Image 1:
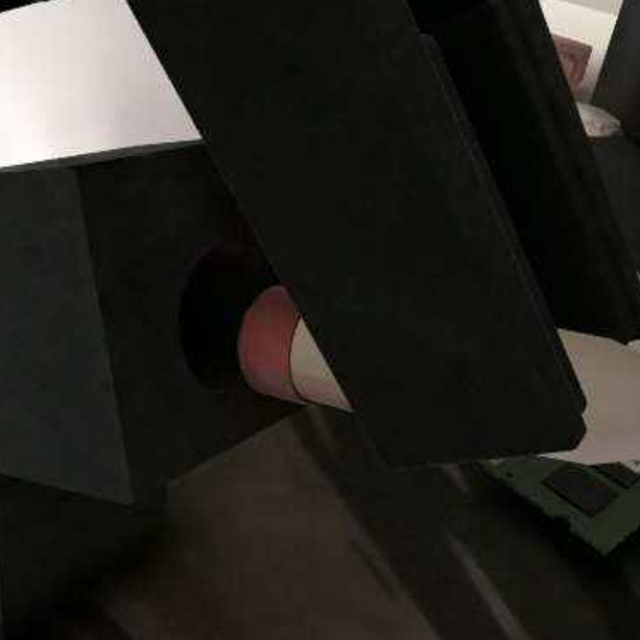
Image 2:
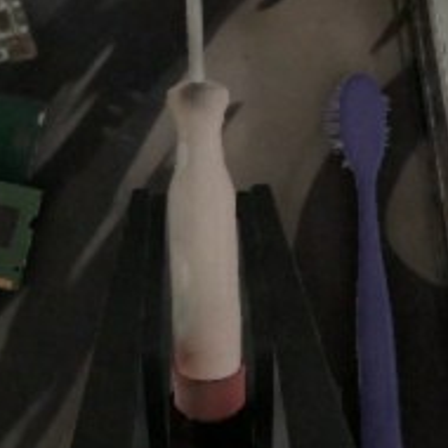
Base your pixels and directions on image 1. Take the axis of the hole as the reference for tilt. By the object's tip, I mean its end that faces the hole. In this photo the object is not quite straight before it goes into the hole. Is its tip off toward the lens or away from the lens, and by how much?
Toward the lens, 4°
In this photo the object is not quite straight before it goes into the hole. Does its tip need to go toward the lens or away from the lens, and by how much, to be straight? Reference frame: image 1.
Away from the lens, 4°
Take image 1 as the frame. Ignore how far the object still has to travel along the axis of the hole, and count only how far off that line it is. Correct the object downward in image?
No
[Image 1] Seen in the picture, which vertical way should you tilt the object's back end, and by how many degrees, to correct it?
Up, 5°
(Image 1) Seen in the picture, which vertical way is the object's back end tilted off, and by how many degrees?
Down, 5°
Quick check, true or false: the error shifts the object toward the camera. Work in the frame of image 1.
False
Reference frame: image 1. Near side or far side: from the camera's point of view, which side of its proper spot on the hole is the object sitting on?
Far side
